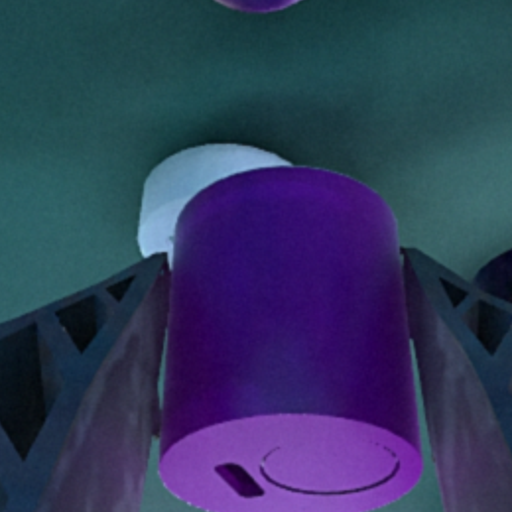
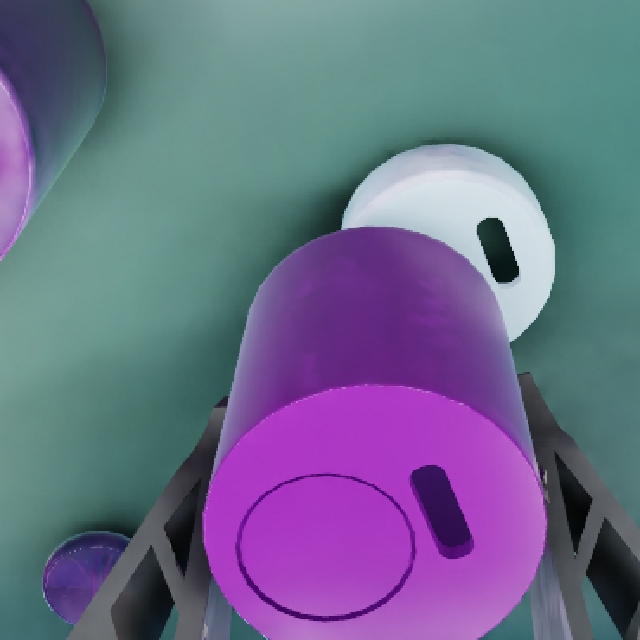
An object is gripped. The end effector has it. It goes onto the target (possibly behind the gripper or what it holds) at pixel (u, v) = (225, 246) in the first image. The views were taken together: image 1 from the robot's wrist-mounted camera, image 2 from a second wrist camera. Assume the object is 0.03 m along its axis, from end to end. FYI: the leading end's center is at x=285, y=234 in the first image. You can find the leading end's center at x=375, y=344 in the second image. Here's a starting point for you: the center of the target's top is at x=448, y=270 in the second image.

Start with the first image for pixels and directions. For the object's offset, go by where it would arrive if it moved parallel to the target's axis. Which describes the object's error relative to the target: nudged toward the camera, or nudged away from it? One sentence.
It's nudged toward the camera.
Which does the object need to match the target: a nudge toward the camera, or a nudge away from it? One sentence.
It needs a nudge away from the camera.
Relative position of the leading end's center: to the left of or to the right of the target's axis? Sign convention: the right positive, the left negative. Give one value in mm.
+8
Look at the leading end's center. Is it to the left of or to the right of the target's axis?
right
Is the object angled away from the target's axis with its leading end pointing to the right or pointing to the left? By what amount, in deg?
1° left
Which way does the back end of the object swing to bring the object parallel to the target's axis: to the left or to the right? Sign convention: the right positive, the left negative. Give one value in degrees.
-1
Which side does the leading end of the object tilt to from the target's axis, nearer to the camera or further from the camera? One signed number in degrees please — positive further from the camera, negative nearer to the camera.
0
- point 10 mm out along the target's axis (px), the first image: x=221, y=313
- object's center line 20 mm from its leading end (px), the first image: x=288, y=384
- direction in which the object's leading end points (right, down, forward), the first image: [0.00, -0.74, 0.67]
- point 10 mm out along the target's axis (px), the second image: x=457, y=315
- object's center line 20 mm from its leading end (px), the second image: x=375, y=458
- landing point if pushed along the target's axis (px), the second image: x=374, y=330
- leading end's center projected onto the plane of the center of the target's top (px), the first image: x=286, y=215
